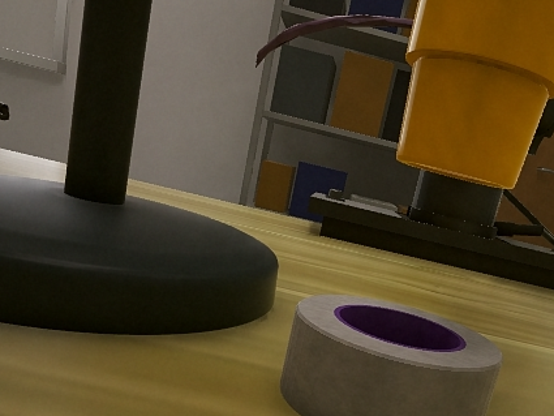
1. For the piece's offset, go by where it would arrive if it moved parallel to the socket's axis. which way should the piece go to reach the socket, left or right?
left
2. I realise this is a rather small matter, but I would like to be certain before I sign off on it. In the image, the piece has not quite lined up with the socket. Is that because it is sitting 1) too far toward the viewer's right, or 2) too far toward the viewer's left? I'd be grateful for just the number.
1
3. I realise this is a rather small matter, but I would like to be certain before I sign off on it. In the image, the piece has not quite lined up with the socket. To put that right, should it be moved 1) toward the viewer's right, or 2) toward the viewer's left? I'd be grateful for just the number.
2
